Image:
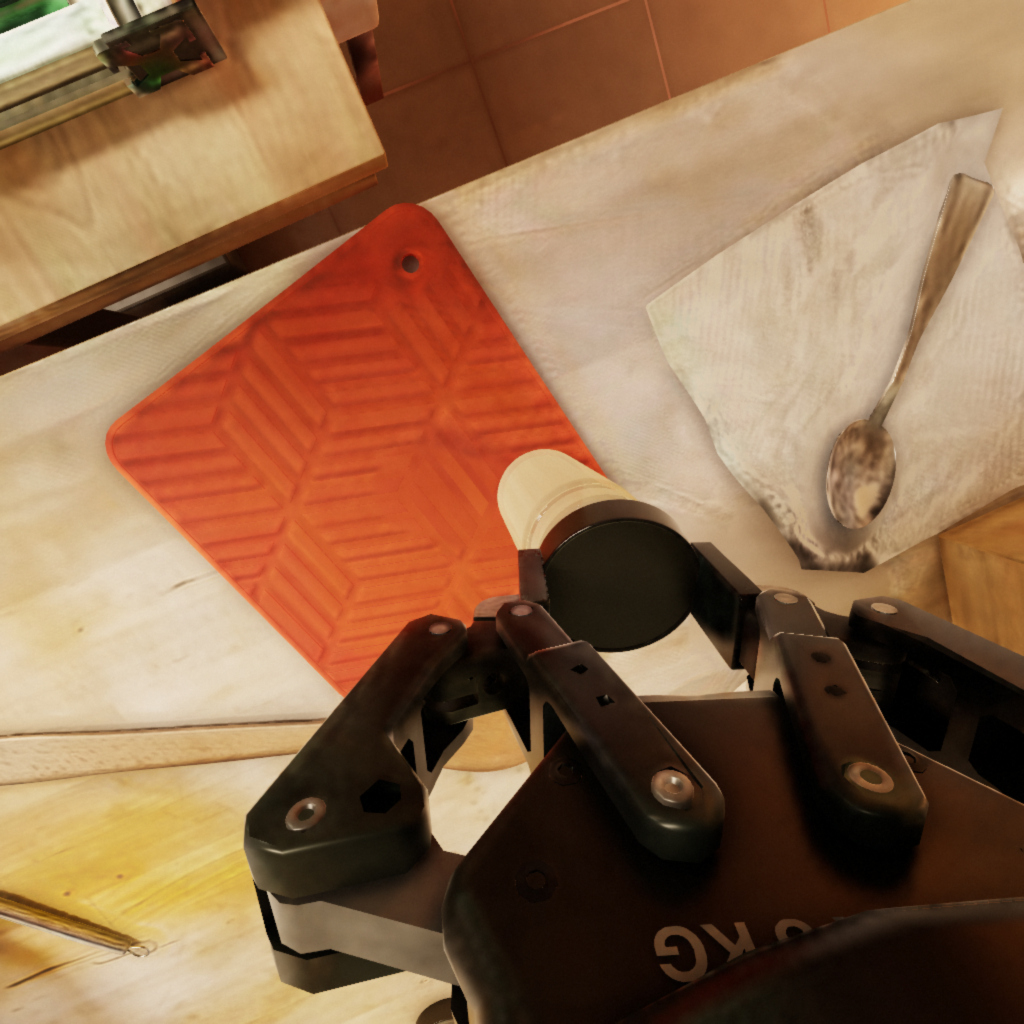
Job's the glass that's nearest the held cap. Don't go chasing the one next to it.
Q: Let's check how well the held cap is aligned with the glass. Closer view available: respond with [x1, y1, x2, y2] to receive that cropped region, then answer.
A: [510, 430, 780, 700]
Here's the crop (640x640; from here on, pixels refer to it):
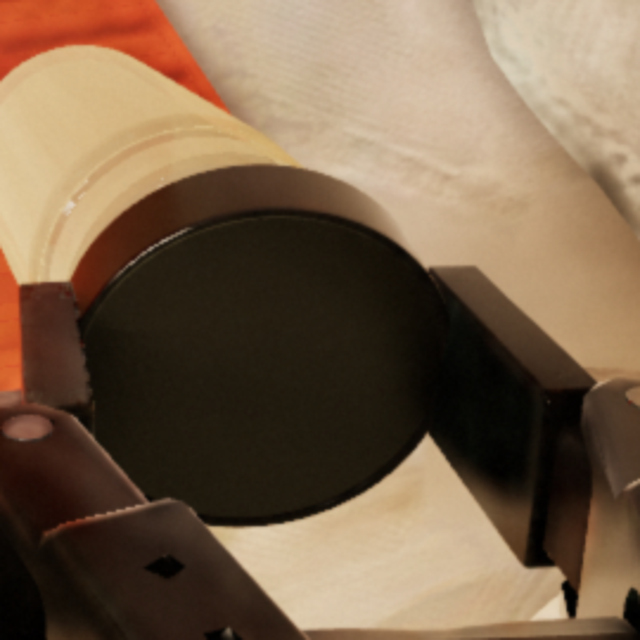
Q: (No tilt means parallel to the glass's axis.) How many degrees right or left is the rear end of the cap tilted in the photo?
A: 6.4° left.
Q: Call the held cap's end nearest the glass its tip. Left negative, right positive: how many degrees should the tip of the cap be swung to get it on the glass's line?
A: -6.4°
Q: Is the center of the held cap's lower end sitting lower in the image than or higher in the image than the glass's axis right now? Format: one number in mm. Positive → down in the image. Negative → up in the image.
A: +0.2
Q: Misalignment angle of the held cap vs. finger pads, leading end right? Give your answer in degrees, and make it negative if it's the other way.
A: +0.2
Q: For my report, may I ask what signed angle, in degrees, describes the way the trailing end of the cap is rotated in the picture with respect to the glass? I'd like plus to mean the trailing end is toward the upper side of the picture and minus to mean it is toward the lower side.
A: -13.1°
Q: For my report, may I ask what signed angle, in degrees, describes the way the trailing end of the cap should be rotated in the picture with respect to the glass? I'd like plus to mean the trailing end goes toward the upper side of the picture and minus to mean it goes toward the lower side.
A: +13.1°
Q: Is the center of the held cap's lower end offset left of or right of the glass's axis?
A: Right
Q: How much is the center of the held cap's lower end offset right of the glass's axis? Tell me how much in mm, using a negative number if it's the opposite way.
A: +0.9
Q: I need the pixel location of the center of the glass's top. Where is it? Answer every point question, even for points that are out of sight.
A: [217, 307]
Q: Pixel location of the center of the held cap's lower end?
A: [241, 327]
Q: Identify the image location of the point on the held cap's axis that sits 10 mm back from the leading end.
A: [256, 371]
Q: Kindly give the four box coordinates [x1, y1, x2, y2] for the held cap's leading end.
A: [57, 163, 424, 471]
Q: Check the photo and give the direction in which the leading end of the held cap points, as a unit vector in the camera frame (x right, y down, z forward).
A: [-0.02, -0.46, 0.89]
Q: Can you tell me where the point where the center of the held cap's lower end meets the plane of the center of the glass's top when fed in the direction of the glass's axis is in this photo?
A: [223, 308]
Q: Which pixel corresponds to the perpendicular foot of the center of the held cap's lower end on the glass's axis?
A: [235, 326]
